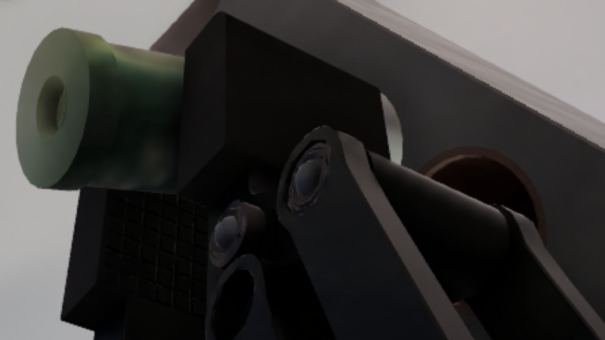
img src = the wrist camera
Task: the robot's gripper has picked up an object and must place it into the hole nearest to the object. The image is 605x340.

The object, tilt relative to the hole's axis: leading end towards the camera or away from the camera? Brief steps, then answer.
If it were straight, the object would be seen about 37° from end-on
It's seen about 47° from end-on
Its back end leans 47 - 37 = 10° away from the camera, so its leading end points towards the camera
So: towards
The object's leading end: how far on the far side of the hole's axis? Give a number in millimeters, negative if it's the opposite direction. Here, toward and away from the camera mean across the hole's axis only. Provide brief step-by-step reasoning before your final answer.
Leading end at (355,150), hole at (467,229)
Gap along the axis ≈ 11.7 mm
Pushed straight in, it lands at (412,160)
Its miss has a component of 62.3 px away from the camera
Scale that way ≈ 7.24 px/mm
Offset = 62.3 / 7.24 = 8.6 mm
So: 8.6
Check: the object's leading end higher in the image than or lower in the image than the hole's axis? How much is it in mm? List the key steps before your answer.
Leading end at (355,150), hole at (467,229)
Gap along the axis ≈ 11.7 mm
Pushed straight in, it lands at (412,160)
Its miss has a component of 62.2 px up in the image
Scale that way ≈ 8.4 px/mm
Offset = 62.2 / 8.4 = 7.4 mm
So: higher, 7.4 mm
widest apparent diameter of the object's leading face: 131 px
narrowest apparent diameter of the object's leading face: 90 px
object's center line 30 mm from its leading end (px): (129,118)
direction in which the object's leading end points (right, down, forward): [0.80, 0.15, 0.58]
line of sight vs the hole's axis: 31 deg
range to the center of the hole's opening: 11.9 cm
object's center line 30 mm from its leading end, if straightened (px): (161,118)
